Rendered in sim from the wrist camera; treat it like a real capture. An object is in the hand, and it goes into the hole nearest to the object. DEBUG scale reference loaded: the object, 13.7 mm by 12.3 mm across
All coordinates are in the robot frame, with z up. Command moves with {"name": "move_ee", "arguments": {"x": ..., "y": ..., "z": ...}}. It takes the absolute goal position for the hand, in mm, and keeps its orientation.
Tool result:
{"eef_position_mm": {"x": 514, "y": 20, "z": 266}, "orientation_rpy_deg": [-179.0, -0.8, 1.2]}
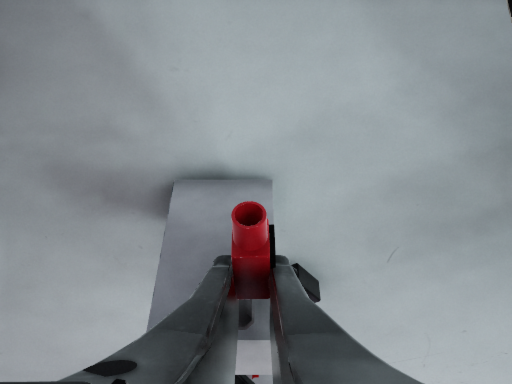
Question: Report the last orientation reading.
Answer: [-179.0, -0.8, 1.2]
